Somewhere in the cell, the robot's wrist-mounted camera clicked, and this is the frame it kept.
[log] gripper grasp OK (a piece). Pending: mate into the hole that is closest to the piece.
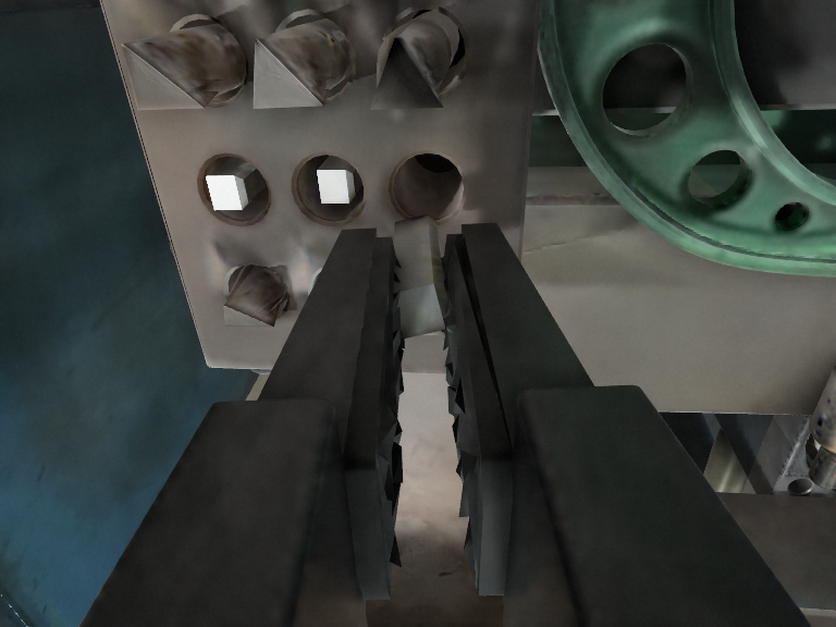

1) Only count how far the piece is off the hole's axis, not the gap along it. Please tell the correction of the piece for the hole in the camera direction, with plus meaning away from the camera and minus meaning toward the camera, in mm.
-3 mm
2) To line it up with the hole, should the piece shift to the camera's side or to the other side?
the camera's side
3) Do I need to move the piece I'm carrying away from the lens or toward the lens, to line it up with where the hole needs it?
I need to move it toward the lens.
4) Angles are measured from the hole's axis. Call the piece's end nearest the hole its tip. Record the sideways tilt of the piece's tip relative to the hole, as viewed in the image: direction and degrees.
Left, 6°
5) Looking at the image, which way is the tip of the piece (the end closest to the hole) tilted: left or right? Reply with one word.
left
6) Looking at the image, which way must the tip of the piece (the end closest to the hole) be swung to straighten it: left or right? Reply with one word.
right
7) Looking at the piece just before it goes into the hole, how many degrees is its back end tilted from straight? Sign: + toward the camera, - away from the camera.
+4°
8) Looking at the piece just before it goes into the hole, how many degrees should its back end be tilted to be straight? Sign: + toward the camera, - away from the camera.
-4°
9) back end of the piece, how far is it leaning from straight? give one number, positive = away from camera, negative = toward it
-4°
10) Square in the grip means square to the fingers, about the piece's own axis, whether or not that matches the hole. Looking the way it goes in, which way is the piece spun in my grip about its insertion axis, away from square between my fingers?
Counterclockwise
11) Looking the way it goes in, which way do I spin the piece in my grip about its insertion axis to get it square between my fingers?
Clockwise
